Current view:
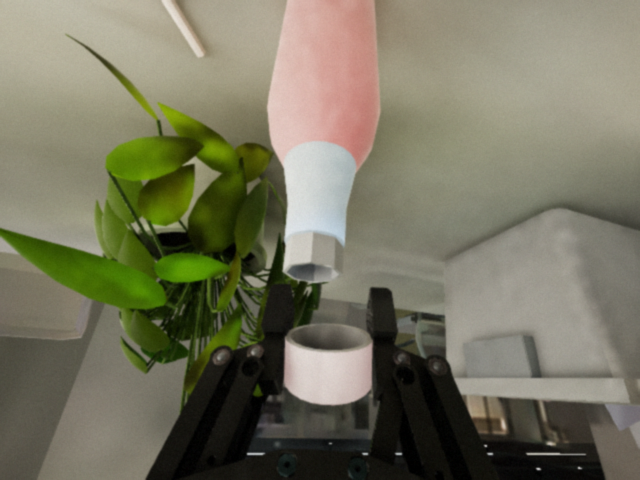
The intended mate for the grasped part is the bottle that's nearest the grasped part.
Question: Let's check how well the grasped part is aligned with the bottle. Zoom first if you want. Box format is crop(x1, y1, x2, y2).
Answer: crop(220, 190, 440, 410)
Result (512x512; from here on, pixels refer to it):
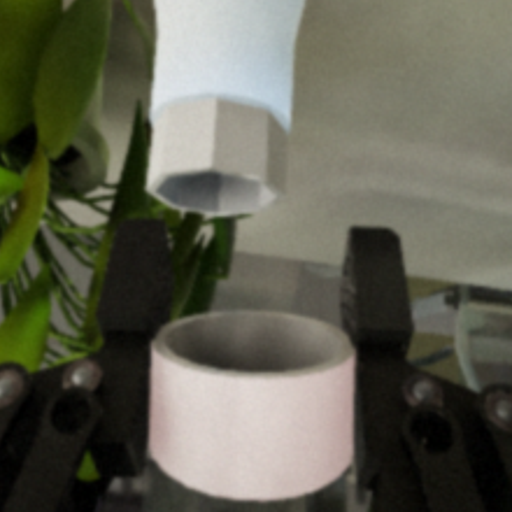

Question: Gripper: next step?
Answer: Swing the grasped part's back end 26.4° nearer to the camera, pivoting on its leading end. Move the grasped part 7.3 mm to the left and 9.1 mm further from the camera. Then guide it straight on.
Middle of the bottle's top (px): x=215, y=194
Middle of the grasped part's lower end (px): x=253, y=339
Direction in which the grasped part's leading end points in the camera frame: [0.02, -1.00, 0.00]
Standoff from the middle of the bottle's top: 25.6 mm
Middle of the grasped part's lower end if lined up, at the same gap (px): x=205, y=345
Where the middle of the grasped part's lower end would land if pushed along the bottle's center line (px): x=259, y=177
